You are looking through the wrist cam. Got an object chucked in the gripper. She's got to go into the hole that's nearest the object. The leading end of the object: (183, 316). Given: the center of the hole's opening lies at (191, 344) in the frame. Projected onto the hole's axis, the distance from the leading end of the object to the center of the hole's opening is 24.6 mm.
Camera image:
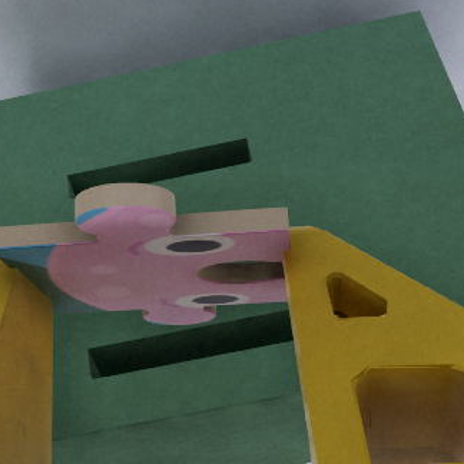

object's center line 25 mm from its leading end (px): (156, 268)
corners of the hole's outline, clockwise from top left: (87, 348), (290, 309), (298, 339), (91, 379)
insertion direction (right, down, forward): [0.19, 0.61, 0.77]
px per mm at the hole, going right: 6.4
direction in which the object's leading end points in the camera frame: [0.19, 0.44, 0.88]
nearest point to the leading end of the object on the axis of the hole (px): (170, 273)
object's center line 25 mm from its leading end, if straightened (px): (156, 225)
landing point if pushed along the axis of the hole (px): (203, 383)
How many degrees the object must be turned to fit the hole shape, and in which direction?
9° counterclockwise
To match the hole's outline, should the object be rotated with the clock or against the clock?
against
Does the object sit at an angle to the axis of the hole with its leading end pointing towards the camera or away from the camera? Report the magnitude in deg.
away, 11°
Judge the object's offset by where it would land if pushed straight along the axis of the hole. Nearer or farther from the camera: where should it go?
farther
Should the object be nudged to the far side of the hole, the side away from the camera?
Yes
